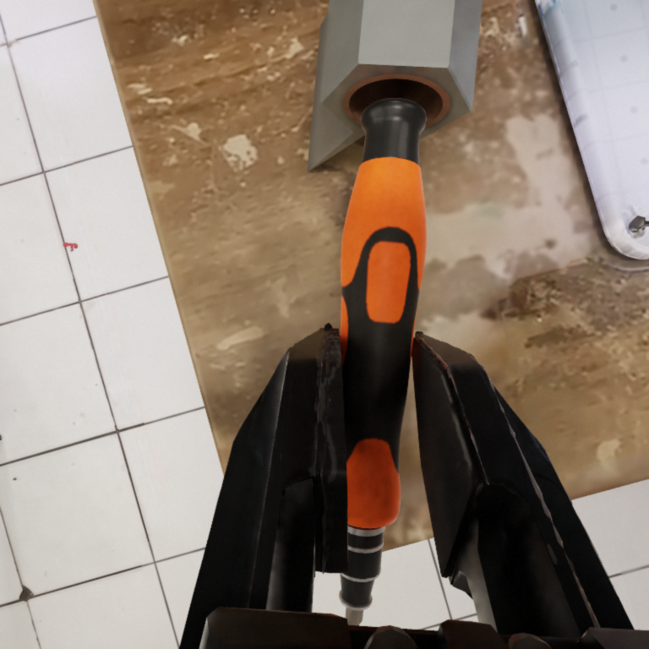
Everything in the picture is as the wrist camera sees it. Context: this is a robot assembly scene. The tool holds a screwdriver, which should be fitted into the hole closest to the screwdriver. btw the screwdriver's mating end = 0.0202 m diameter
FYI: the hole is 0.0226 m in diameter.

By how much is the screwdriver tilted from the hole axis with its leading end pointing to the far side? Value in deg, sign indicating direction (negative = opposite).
-1
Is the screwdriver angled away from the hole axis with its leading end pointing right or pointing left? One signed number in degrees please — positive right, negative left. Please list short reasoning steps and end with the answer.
Leading end at [394, 110]
50 mm back along its center line: [377, 316]
If it were straight, that would be at [374, 315]
The difference has a component of 3.1 px right
At about 4.14 px/mm, that's 3.1 / 4.14 = 0.7 mm
Its tail end leans asin(0.7 / 50) = 1° that way, so its leading end points left
Answer: -1
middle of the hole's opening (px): [395, 107]
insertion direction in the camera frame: [0.09, -1.00, 0.00]
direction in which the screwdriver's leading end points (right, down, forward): [0.08, -1.00, -0.01]
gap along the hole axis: 1.4 mm
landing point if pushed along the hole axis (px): [394, 105]
